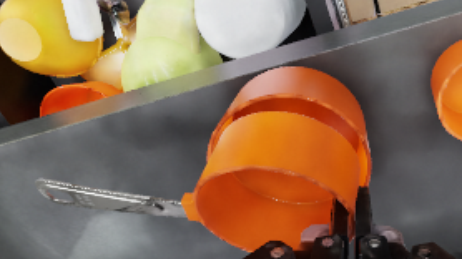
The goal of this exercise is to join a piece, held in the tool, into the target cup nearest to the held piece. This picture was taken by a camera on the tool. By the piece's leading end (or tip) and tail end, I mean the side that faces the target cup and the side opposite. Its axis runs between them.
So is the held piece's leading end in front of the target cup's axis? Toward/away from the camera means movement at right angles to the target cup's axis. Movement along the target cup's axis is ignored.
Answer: yes

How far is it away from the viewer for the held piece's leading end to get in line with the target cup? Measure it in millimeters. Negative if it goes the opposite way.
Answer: 15.2

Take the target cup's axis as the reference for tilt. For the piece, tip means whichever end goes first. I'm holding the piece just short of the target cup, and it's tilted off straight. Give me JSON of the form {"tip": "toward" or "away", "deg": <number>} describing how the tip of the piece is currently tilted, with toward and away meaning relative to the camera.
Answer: {"tip": "toward", "deg": 18.7}

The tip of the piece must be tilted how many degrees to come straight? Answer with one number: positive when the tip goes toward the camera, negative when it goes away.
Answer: -18.7°

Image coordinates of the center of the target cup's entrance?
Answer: (289, 169)

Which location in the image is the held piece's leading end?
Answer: (289, 161)

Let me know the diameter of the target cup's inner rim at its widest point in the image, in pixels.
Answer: 157 px

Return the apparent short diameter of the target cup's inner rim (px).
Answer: 129 px

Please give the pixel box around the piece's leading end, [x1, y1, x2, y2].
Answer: [219, 109, 360, 202]

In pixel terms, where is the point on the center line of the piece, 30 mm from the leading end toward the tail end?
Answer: (276, 211)

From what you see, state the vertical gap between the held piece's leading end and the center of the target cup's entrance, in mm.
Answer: 15.6 mm

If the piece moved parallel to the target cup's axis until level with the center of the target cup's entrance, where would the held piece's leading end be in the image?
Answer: (293, 145)

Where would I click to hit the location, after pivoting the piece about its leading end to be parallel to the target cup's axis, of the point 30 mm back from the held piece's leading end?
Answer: (282, 197)

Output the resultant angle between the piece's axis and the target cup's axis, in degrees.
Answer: 18.8°
